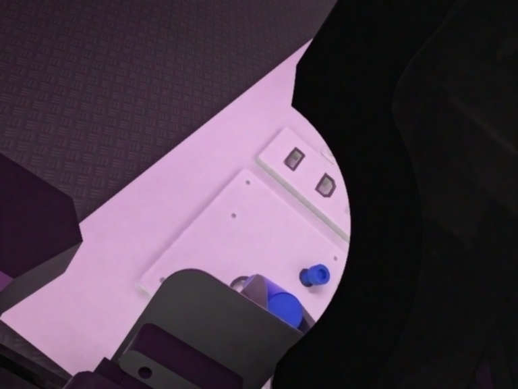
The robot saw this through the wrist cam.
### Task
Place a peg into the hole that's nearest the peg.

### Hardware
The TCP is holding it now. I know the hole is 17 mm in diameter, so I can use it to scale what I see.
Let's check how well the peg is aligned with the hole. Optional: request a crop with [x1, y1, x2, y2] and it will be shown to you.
[210, 210, 350, 350]
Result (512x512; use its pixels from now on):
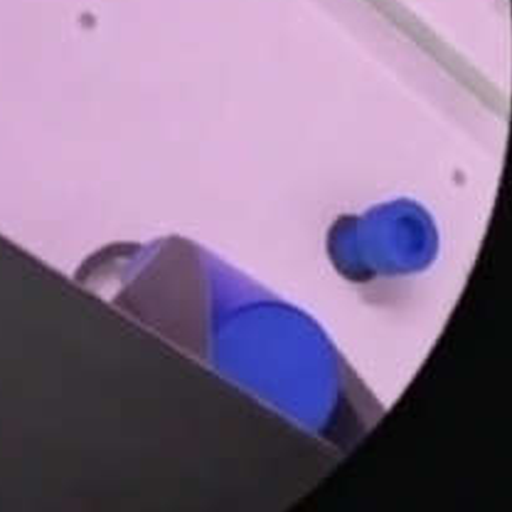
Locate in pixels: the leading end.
(171, 289)
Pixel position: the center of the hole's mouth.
(125, 308)
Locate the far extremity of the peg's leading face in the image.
(221, 280)
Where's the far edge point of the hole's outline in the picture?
(170, 298)
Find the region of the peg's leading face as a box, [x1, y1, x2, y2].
[119, 235, 221, 344]
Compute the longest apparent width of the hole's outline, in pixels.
106 px
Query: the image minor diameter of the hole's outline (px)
92 px
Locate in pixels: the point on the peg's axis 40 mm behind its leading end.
(241, 357)
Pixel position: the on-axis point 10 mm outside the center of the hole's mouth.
(146, 303)
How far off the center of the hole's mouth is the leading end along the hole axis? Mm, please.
23 mm
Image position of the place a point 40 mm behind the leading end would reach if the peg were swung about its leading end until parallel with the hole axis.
(299, 257)
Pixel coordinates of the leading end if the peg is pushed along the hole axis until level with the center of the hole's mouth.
(118, 302)
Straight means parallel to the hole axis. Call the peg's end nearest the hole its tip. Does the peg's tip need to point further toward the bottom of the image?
Yes
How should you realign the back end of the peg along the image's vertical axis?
Tilt it up
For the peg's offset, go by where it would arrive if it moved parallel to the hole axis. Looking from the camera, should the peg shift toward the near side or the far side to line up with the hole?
Far side
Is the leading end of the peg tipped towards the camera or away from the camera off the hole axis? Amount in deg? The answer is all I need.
Away, 14 deg
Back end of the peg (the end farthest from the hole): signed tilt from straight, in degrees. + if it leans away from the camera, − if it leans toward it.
-14°
